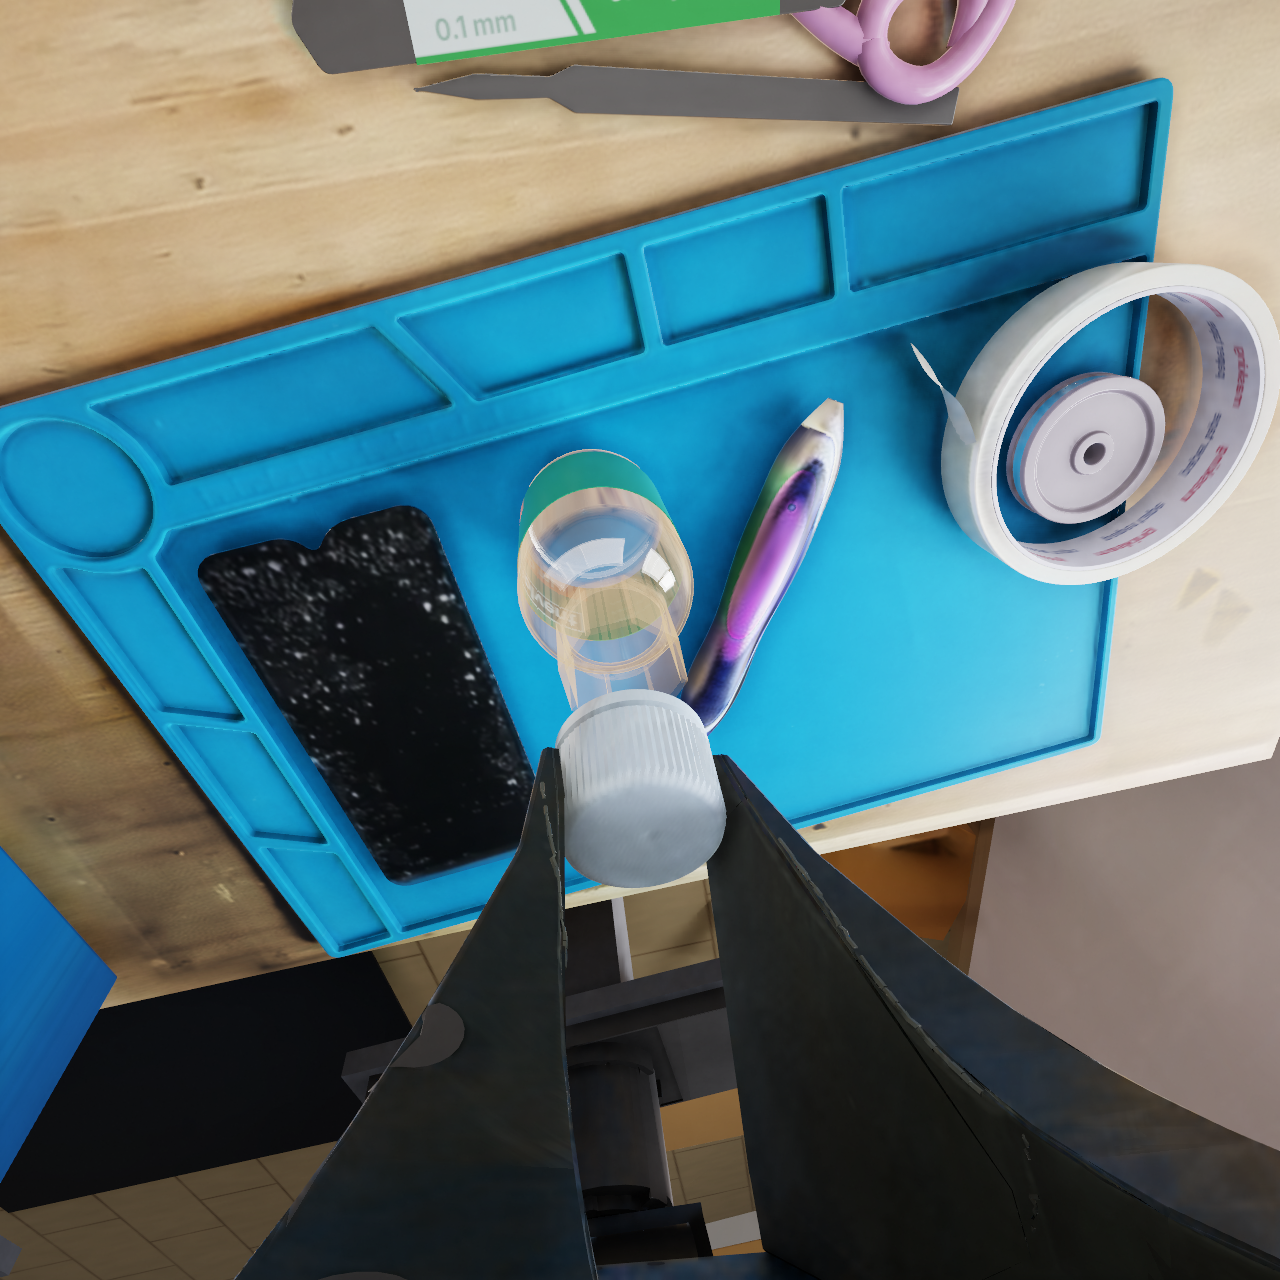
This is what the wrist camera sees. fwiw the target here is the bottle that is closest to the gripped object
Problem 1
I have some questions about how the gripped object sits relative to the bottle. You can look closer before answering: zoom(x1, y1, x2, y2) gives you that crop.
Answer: zoom(410, 510, 790, 890)
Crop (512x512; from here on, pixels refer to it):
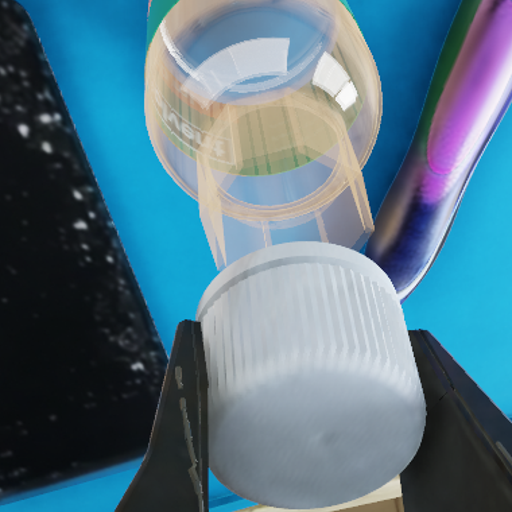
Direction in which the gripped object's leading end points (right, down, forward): [-0.11, -0.56, 0.82]
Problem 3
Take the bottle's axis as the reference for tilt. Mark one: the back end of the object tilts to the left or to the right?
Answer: left
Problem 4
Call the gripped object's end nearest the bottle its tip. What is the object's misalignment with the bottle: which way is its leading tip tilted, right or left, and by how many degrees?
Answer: Right, 1.9 degrees
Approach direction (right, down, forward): [-0.13, -0.49, 0.86]
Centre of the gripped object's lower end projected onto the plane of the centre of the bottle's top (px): (295, 306)
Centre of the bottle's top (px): (288, 223)
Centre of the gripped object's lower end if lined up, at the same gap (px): (291, 237)
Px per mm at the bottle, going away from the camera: 5.6
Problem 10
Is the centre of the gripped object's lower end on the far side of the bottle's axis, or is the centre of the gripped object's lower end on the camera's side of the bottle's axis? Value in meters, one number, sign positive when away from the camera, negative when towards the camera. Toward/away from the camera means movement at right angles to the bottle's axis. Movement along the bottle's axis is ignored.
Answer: 0.016
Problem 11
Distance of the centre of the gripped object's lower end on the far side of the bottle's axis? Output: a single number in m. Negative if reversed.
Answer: 0.016
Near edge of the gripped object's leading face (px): (281, 243)
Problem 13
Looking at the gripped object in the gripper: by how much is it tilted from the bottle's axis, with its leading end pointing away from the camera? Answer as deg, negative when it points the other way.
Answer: -4.9
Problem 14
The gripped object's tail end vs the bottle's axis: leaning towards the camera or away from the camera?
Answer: Away
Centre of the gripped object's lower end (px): (297, 321)
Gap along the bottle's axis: 0.004 m
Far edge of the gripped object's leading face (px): (312, 391)
